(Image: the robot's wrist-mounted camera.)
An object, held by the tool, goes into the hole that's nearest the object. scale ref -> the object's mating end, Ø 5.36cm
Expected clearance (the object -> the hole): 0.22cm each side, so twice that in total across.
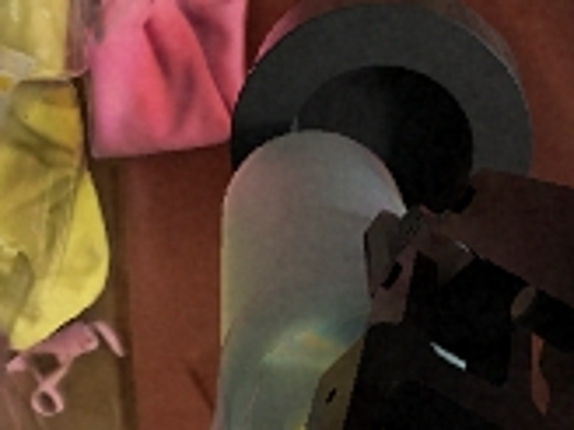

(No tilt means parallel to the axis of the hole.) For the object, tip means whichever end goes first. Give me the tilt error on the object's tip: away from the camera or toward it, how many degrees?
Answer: Away from the camera, 5.1°
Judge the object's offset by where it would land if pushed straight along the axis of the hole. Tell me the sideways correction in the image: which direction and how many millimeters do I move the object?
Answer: Right, 20.3 mm
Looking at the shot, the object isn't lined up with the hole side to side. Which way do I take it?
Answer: Right
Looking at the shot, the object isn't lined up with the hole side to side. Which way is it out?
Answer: Left
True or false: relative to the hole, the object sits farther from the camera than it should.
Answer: True
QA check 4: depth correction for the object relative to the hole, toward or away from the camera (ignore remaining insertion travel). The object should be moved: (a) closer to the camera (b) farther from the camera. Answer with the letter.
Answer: a
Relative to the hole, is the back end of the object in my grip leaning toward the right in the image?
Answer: Yes
